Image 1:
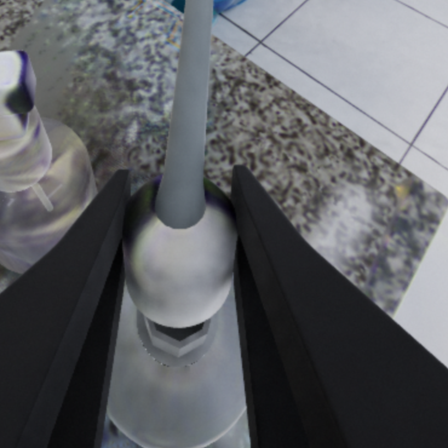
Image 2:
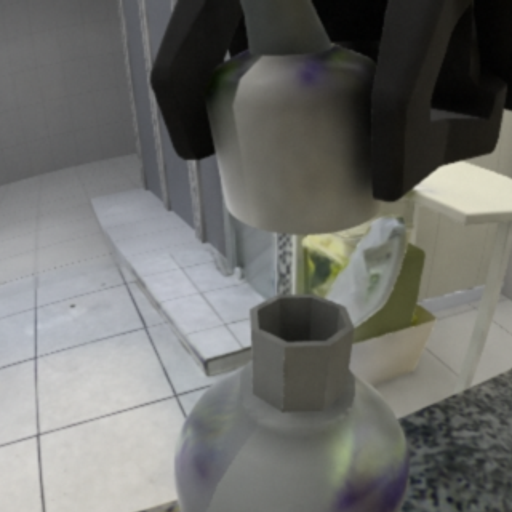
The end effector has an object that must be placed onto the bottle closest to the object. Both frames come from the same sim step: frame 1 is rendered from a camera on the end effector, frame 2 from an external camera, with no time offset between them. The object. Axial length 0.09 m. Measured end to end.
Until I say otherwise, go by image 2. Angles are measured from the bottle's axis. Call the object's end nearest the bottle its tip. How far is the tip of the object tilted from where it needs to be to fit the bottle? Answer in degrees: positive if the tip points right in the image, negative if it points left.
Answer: +3°
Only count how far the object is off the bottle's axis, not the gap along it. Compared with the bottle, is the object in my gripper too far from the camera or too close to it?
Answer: It's too close to the camera.
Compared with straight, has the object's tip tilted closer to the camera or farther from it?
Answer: Farther from the camera.
